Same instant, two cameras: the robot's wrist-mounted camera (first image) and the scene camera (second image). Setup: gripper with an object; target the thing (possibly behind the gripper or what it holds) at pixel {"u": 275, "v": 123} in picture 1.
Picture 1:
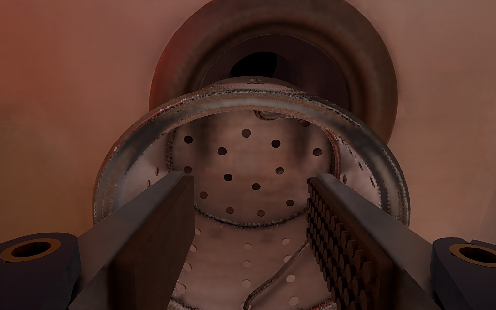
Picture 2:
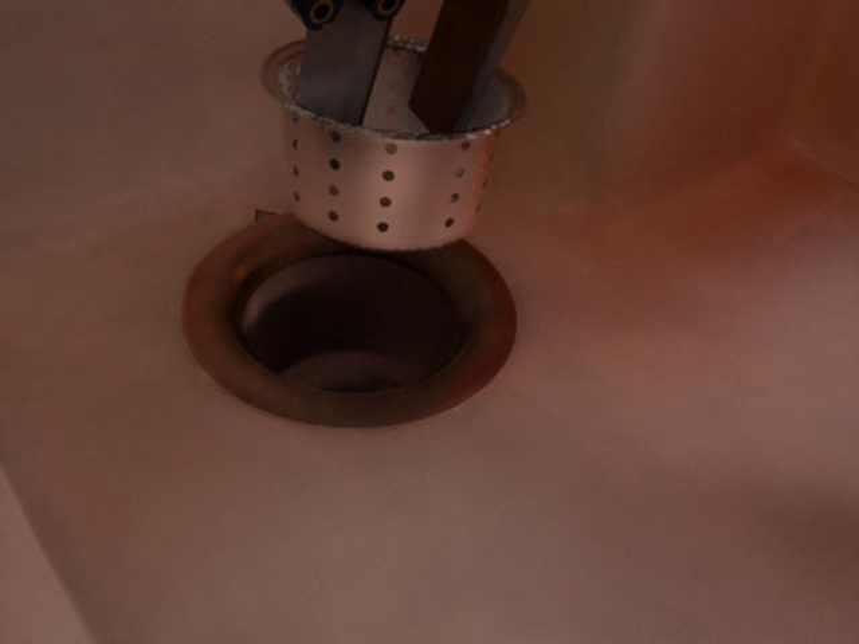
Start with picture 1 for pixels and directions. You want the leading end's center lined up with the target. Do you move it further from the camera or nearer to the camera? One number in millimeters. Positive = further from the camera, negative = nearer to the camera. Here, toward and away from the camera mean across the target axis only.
-0.3
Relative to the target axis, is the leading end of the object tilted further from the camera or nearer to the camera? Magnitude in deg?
2° nearer
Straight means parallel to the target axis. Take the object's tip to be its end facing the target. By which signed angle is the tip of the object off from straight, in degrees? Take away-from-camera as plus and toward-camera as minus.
-2°
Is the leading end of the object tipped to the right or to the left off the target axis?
Right
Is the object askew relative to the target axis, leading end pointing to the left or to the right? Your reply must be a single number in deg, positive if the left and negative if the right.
-4
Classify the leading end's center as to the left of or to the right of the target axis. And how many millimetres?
13.0 mm left
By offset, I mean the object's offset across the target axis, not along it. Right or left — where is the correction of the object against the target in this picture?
Right
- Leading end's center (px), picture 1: x=251, y=160
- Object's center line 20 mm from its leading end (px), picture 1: x=250, y=190
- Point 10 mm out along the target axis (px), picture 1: x=278, y=131
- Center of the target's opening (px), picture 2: x=353, y=295
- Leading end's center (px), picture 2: x=382, y=204
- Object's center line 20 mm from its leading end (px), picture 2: x=388, y=147
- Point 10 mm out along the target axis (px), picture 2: x=354, y=272
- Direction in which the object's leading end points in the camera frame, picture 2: [-0.12, 0.79, 0.60]
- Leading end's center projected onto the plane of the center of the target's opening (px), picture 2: x=377, y=278
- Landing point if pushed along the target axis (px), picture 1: x=247, y=131
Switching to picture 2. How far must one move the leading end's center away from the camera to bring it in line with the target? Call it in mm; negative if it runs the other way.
-10.5
